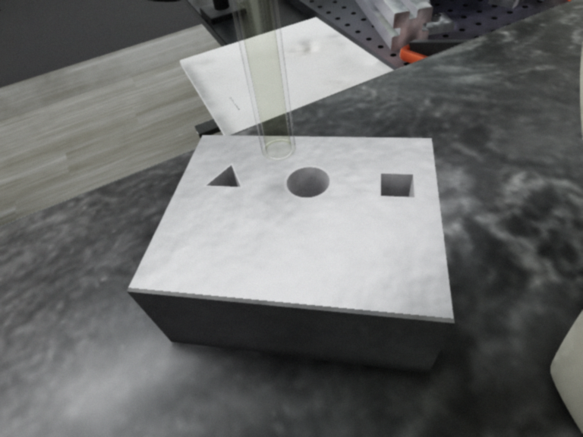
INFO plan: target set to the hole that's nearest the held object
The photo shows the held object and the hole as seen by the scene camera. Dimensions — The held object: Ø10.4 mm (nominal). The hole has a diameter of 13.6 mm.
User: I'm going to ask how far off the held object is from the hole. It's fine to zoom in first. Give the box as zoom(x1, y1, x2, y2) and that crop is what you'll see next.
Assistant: zoom(190, 70, 360, 240)
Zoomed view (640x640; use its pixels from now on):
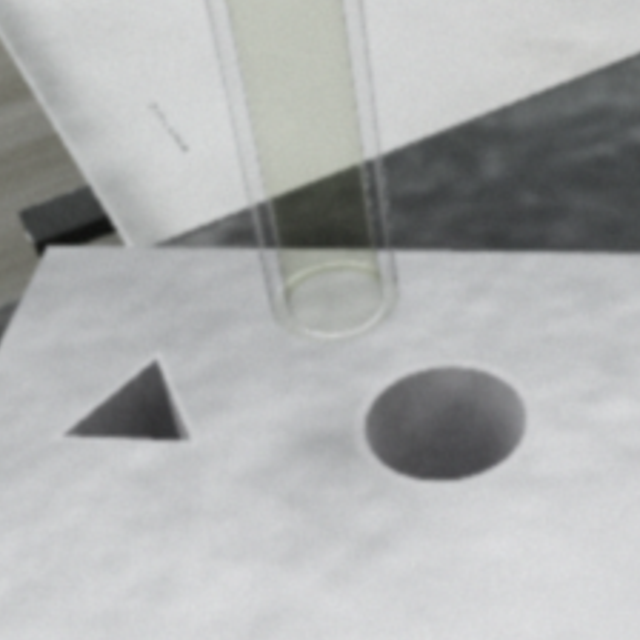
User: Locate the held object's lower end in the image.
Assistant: [335, 303]
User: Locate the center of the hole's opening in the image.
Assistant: [445, 421]
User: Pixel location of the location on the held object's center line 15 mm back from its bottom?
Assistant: [308, 143]
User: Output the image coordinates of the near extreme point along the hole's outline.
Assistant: [454, 480]
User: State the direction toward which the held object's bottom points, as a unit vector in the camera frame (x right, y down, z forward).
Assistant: [0.11, 0.64, 0.76]
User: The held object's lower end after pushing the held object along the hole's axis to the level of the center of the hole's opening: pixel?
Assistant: [350, 390]
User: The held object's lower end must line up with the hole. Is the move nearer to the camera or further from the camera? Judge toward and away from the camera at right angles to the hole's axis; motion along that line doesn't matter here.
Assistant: Nearer
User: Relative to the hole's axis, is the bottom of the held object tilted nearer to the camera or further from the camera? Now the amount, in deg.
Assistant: 0 degrees
